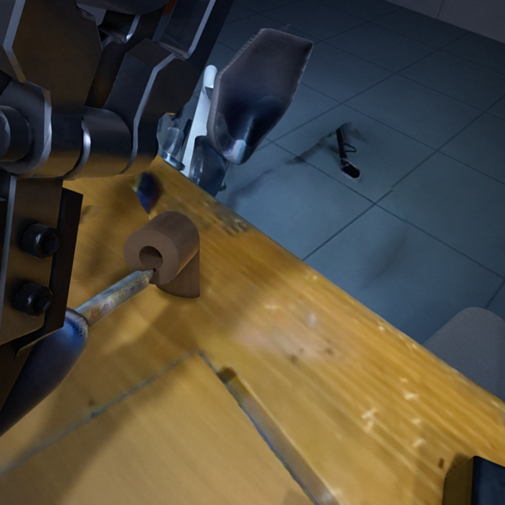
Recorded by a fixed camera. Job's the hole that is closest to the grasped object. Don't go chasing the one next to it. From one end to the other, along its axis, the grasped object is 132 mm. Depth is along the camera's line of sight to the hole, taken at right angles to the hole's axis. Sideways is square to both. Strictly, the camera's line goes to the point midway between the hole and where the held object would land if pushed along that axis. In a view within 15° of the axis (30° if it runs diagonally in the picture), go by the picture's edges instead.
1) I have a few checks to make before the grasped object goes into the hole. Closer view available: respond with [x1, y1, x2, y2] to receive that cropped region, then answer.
[90, 210, 200, 320]
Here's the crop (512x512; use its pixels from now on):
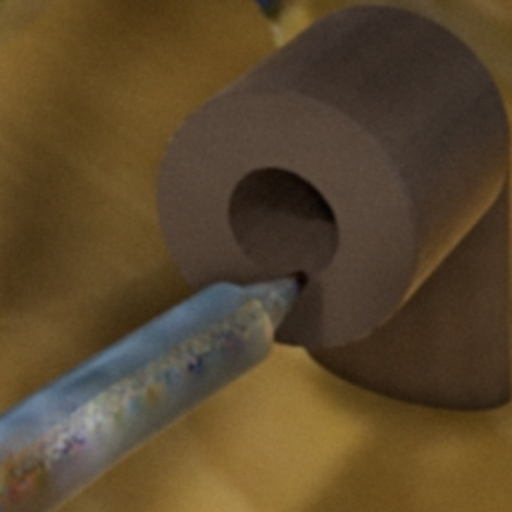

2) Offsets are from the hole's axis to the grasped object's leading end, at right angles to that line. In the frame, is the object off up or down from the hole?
down

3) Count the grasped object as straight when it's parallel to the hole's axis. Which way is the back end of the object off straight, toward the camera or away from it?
Away from the camera, by 6°.

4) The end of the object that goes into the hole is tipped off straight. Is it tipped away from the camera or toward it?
toward
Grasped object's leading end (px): (304, 275)
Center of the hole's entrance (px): (283, 224)
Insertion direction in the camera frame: [0.24, -0.39, 0.89]
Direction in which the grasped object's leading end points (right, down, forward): [0.37, -0.39, 0.84]
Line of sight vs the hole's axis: 36°
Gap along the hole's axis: 2 mm
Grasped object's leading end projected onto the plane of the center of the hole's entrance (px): (316, 263)
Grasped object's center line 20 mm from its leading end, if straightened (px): (176, 400)
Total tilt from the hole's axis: 8°
